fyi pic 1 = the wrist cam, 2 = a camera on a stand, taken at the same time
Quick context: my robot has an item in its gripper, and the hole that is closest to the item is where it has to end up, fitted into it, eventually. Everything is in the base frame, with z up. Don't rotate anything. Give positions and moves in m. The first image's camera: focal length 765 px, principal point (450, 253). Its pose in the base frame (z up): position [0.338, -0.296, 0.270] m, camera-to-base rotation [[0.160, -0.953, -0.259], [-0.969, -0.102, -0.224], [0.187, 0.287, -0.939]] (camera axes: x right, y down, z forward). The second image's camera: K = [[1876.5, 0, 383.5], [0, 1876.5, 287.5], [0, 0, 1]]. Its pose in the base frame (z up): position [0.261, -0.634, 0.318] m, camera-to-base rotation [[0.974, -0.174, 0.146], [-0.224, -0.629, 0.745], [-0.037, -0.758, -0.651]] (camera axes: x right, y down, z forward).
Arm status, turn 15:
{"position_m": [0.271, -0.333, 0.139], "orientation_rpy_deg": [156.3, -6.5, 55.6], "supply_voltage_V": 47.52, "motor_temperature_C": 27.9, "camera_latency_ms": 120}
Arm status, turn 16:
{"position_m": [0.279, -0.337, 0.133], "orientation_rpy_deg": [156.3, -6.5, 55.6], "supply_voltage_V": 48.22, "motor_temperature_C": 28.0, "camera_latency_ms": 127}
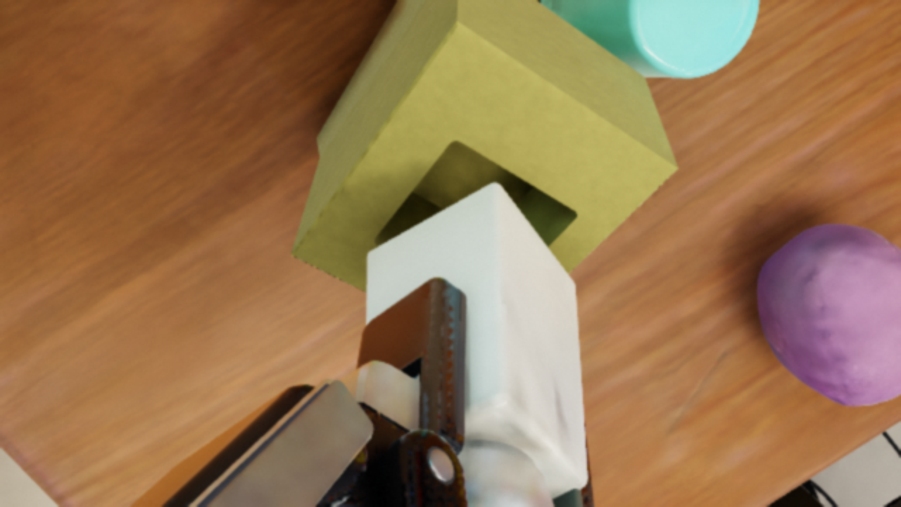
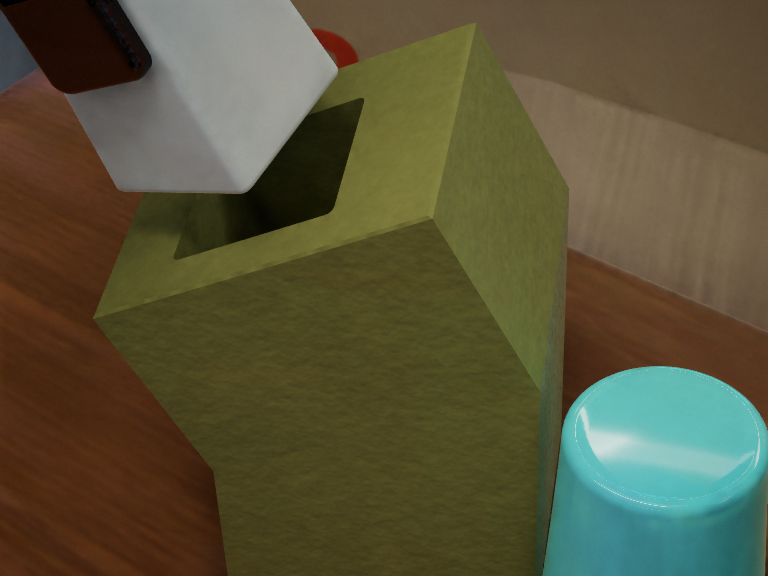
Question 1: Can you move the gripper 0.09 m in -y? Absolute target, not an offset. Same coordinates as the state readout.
[0.279, -0.427, 0.133]
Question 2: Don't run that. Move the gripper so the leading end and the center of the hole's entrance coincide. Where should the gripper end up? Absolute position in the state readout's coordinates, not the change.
[0.286, -0.339, 0.122]
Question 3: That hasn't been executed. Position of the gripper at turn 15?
[0.271, -0.333, 0.139]
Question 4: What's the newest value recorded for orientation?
[156.3, -6.5, 55.6]
